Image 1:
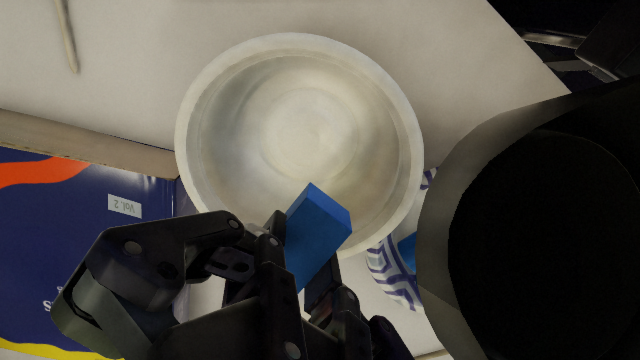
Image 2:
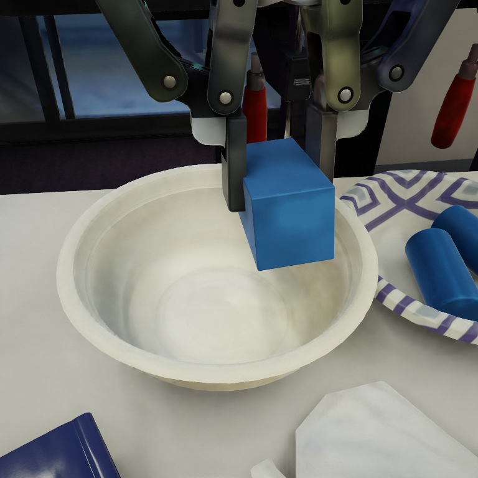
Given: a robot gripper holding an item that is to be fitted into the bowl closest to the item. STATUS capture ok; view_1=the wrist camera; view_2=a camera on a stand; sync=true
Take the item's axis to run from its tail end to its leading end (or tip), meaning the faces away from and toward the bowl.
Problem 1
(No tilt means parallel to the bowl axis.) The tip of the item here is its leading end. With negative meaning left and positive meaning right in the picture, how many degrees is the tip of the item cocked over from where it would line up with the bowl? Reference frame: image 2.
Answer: 7°
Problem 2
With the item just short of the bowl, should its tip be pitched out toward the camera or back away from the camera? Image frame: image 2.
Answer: Back away from the camera
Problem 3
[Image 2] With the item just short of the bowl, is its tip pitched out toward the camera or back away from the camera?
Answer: Out toward the camera
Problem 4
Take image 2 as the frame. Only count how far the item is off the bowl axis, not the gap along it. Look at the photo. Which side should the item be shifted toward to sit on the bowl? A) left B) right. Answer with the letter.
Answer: A
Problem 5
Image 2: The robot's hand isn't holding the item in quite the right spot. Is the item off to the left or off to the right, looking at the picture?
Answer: It's off to the right.
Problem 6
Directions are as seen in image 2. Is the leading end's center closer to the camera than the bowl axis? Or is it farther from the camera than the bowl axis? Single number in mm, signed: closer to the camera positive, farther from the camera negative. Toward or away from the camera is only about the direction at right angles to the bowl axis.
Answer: 18
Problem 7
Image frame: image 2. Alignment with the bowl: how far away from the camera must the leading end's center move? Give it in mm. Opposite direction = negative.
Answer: 18
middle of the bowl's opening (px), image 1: (295, 167)
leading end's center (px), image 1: (299, 234)
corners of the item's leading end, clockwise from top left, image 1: (310, 181), (349, 211), (288, 282), (250, 255)
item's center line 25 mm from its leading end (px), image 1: (294, 253)
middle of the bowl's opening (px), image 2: (219, 244)
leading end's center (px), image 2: (278, 228)
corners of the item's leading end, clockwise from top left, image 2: (235, 205), (294, 196), (334, 259), (257, 272)
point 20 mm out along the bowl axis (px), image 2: (219, 211)
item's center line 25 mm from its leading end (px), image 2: (275, 174)
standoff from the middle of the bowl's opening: 26 mm
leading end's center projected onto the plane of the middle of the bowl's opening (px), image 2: (274, 271)
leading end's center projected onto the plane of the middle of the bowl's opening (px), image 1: (304, 211)
